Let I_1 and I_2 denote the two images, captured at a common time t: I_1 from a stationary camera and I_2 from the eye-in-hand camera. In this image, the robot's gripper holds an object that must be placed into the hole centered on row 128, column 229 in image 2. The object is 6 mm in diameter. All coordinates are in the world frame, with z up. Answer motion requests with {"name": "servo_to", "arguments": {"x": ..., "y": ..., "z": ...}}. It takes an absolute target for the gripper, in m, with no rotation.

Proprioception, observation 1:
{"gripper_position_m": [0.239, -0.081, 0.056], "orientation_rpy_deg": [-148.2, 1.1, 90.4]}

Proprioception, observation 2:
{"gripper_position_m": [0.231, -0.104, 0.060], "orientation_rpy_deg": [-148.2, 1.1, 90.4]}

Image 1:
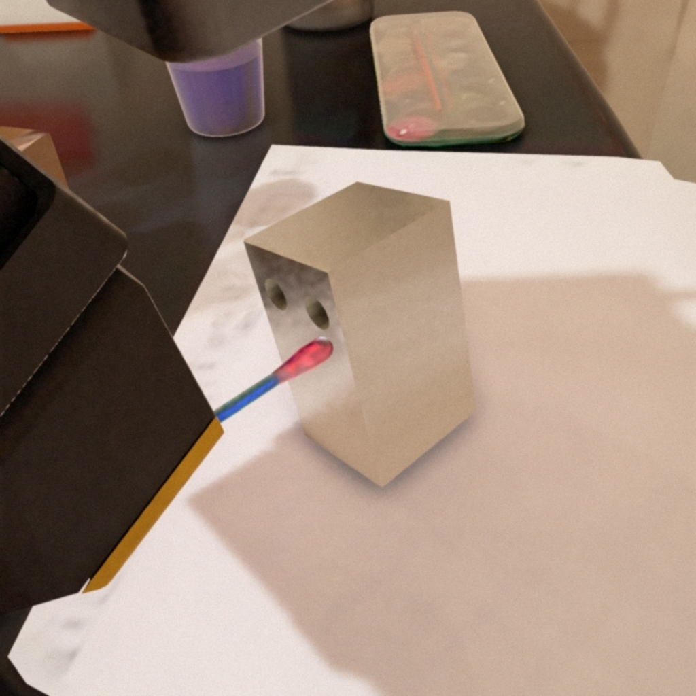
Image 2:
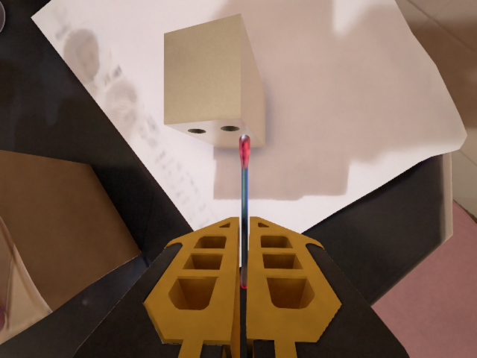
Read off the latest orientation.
[-148.2, 1.1, 90.4]

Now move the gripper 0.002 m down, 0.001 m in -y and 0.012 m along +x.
{"name": "servo_to", "arguments": {"x": 0.243, "y": -0.105, "z": 0.058}}

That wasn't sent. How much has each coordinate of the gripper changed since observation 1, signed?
[-0.008, -0.023, 0.004]
